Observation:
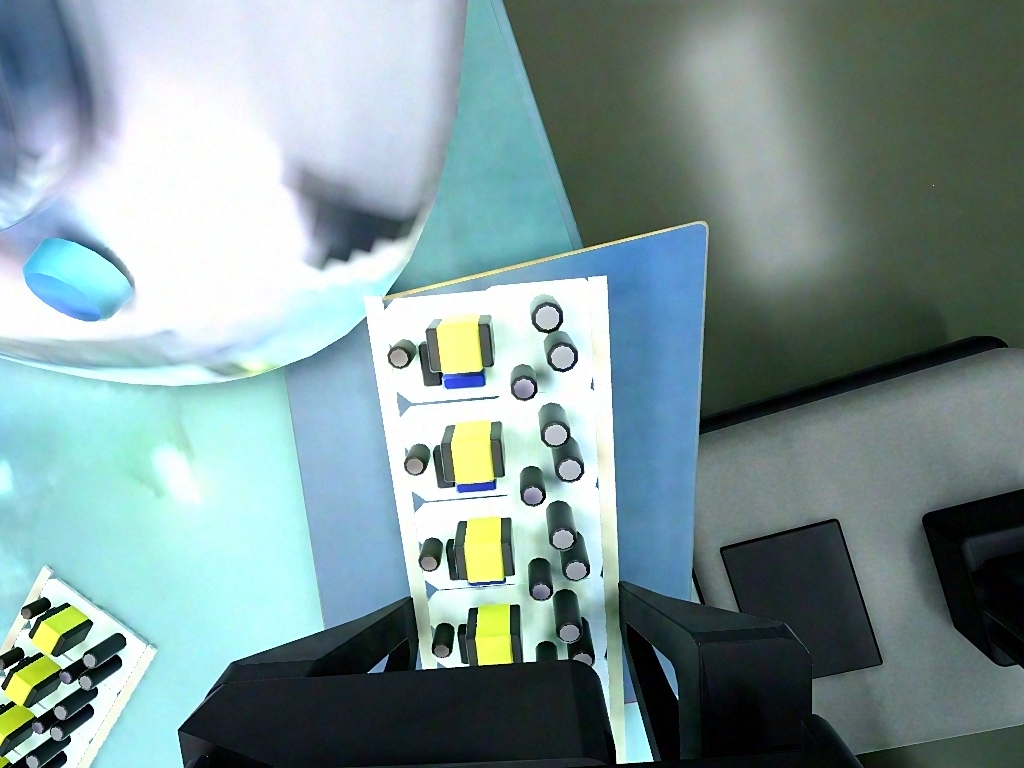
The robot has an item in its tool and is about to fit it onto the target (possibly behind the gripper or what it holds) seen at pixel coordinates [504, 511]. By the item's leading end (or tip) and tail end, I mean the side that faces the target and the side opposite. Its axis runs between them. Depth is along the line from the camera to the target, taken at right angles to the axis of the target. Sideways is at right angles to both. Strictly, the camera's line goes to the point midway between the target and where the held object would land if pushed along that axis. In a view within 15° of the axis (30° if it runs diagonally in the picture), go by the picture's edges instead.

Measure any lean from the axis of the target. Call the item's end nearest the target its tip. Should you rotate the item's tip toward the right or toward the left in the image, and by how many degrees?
Toward the right, 12°
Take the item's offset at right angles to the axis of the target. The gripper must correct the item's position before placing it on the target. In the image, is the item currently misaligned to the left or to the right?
To the right
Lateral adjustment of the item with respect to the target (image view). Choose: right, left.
Left
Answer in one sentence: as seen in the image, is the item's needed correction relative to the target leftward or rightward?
Its needed correction is leftward.
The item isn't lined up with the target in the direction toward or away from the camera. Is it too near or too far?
Too far
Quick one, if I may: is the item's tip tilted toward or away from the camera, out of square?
Toward
